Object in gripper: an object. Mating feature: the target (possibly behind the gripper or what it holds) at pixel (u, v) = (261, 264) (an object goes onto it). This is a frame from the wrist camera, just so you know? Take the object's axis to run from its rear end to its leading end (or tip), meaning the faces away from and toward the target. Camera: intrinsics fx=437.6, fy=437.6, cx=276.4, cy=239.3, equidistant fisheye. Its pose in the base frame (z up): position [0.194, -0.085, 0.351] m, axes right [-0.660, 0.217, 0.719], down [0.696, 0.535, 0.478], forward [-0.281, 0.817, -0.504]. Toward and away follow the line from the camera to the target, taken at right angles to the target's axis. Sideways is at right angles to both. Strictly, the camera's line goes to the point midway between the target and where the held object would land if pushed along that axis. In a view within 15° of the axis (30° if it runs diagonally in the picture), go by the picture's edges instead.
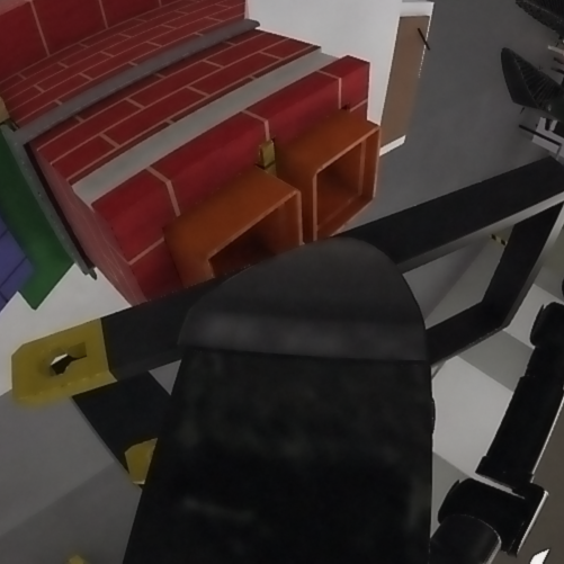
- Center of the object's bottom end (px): (327, 325)
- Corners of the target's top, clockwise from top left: (200, 260), (301, 183), (304, 266), (224, 337)
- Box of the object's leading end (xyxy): [7, 154, 550, 452]
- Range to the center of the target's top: 14.7 cm
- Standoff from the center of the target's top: 32.9 mm
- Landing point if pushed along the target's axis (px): (249, 268)
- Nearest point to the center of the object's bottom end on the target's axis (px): (337, 319)
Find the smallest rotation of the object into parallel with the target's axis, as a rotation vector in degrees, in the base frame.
[-6, -23, 0]
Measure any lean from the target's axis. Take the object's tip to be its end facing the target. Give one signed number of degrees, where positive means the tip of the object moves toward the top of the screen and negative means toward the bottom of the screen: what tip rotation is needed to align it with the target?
-21
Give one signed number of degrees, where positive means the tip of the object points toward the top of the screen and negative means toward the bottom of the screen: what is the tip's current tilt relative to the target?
21
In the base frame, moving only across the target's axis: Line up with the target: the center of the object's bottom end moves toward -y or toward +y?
+y
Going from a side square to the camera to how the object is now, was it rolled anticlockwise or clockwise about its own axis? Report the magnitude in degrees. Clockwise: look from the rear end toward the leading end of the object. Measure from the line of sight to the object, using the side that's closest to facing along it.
Clockwise, 15°
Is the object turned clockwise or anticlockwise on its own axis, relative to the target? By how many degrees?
0°
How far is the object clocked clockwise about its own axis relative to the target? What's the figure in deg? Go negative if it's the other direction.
0
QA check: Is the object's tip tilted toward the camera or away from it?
The tip is tilted 12° away from the camera.
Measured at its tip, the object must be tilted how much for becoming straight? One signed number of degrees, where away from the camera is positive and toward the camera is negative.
-12°
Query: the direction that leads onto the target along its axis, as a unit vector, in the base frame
[0.00, 0.00, -1.00]
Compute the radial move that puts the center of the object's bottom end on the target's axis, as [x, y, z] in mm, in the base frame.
[-4.3, 3.3, 0.0]
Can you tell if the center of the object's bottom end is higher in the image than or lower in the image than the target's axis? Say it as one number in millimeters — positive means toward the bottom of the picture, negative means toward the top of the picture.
+3.4
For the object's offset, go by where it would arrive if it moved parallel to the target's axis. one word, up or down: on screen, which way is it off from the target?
down
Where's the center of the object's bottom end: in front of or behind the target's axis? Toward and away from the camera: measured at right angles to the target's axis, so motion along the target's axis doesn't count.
In front
